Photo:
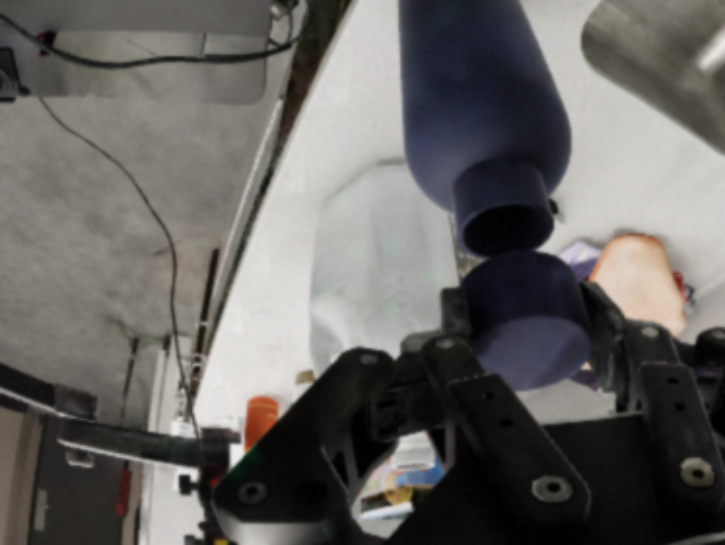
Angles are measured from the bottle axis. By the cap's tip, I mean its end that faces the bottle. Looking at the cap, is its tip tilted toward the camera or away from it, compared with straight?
away
